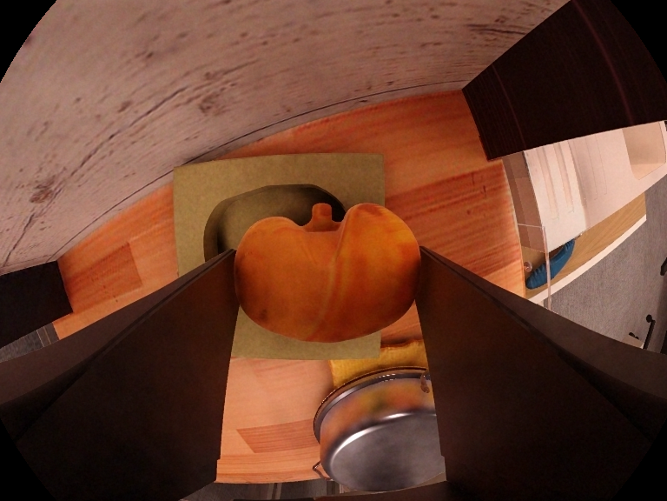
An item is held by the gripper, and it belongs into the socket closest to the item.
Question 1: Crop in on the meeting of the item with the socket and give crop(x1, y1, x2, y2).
crop(100, 40, 510, 450)
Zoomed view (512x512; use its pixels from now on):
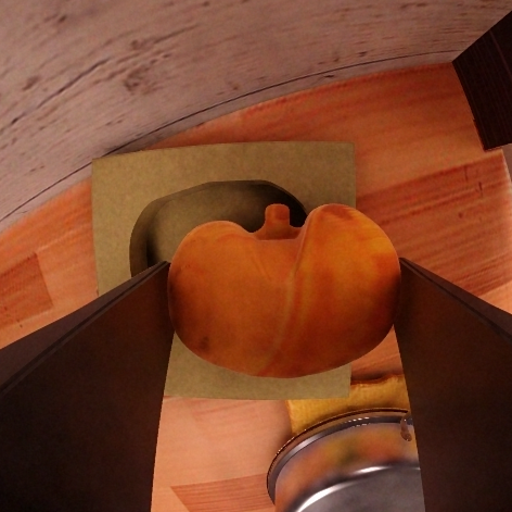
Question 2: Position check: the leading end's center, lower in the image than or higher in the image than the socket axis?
Lower
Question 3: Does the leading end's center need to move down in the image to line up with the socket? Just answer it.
No
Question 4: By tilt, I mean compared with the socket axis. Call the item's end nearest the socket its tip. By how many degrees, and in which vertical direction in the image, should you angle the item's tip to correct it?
2° down
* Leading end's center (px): (283,287)
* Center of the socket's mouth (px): (217,257)
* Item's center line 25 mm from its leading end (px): (284,318)
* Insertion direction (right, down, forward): [-0.02, -0.15, 0.99]
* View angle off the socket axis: 14°
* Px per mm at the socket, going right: 2.9
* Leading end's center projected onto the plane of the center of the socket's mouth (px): (284,279)
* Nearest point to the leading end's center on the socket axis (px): (209,262)
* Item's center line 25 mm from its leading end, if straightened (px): (283,314)
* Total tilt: 2°
